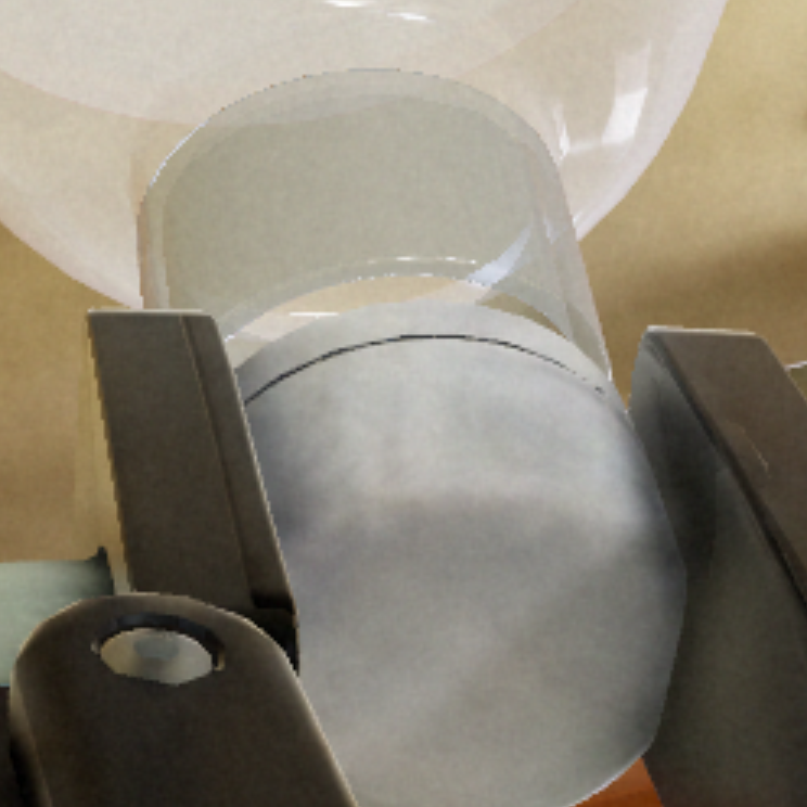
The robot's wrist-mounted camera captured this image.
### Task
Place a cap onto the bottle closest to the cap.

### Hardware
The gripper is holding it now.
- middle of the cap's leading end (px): (401,488)
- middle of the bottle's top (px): (385,419)
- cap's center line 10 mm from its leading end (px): (432,605)
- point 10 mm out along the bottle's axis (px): (410,556)
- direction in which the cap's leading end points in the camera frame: [-0.01, -0.48, 0.88]
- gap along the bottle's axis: 4 mm
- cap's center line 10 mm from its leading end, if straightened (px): (427,630)

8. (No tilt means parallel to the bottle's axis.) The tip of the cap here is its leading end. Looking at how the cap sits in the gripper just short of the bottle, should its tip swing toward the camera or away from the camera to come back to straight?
Its tip should swing 11° toward the camera.

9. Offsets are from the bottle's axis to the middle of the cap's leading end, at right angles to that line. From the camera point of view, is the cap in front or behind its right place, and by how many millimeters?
Behind, 1 mm

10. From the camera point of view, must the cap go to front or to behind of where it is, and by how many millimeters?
To front, 1 mm

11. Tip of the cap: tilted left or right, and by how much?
Left by 3°

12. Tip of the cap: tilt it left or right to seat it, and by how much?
Right by 3°
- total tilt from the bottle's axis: 11 deg
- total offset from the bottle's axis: 1 mm
